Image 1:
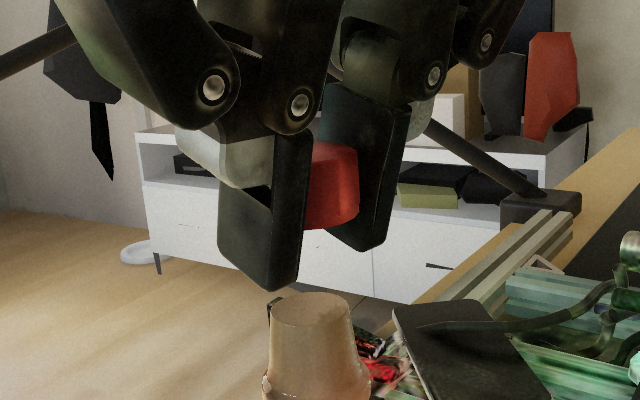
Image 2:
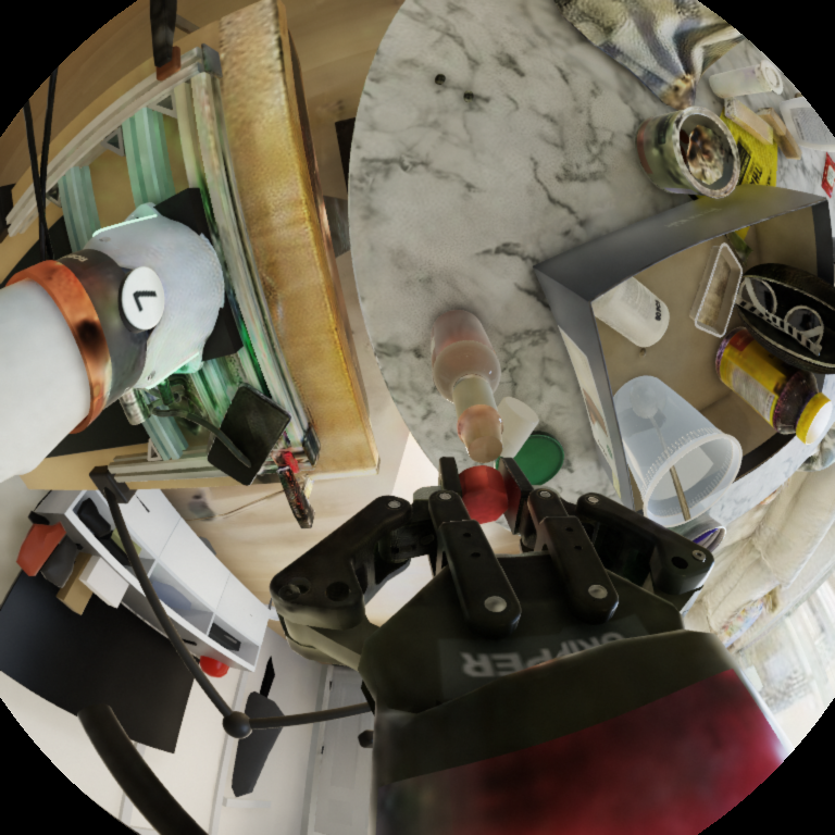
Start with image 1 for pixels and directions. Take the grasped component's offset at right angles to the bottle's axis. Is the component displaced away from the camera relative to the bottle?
Yes
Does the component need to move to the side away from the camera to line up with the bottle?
No
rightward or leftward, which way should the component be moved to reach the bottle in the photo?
leftward
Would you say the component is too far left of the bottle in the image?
No
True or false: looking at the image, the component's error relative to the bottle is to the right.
True
